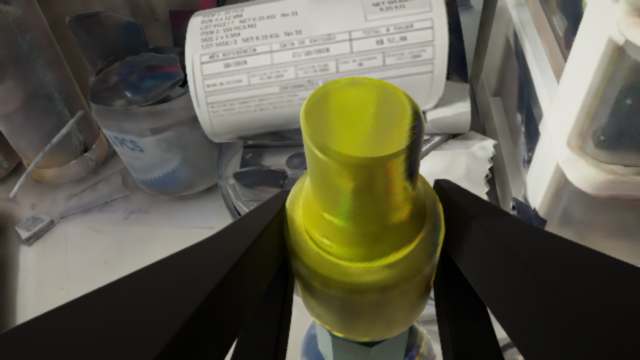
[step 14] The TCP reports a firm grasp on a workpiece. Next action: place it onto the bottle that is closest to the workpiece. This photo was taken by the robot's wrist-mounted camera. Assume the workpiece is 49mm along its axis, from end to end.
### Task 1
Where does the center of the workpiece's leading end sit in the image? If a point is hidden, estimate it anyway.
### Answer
(362, 275)
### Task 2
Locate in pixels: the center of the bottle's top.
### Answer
(363, 299)
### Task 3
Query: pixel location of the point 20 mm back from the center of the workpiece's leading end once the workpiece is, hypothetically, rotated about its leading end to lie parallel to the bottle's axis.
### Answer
(362, 215)
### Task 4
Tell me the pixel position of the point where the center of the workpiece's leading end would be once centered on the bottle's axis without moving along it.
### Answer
(363, 267)
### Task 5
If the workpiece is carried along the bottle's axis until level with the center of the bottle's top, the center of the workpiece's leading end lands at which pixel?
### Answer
(362, 308)
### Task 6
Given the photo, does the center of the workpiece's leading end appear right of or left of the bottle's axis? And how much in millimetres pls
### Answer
0.1 mm left
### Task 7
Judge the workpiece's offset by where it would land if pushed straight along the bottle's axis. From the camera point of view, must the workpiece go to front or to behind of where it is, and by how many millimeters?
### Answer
To behind, 2.2 mm
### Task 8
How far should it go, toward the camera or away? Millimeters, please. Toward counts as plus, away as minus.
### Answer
-2.2 mm
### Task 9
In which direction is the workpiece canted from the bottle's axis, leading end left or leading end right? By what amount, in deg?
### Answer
0°
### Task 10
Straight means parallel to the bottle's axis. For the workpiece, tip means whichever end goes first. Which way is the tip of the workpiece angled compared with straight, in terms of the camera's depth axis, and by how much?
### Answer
Away from the camera, 7°
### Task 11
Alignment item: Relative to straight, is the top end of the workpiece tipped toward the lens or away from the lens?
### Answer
The top end is tipped 7° toward the lens.
